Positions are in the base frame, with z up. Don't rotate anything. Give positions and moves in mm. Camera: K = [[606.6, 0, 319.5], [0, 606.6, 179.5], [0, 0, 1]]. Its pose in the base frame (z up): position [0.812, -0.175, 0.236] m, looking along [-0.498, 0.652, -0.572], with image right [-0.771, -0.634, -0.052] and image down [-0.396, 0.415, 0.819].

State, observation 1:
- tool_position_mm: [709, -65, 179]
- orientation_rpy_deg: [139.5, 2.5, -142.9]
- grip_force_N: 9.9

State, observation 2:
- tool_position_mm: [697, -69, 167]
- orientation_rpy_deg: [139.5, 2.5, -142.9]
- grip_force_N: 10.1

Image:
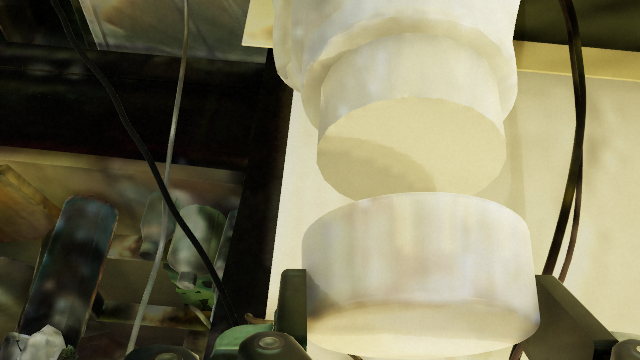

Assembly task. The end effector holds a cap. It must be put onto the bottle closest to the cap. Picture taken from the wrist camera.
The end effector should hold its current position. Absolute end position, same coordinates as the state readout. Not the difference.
[697, -69, 167]
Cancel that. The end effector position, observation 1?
[709, -65, 179]
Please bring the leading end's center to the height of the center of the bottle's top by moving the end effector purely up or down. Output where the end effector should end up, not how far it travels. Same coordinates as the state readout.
[697, -69, 143]
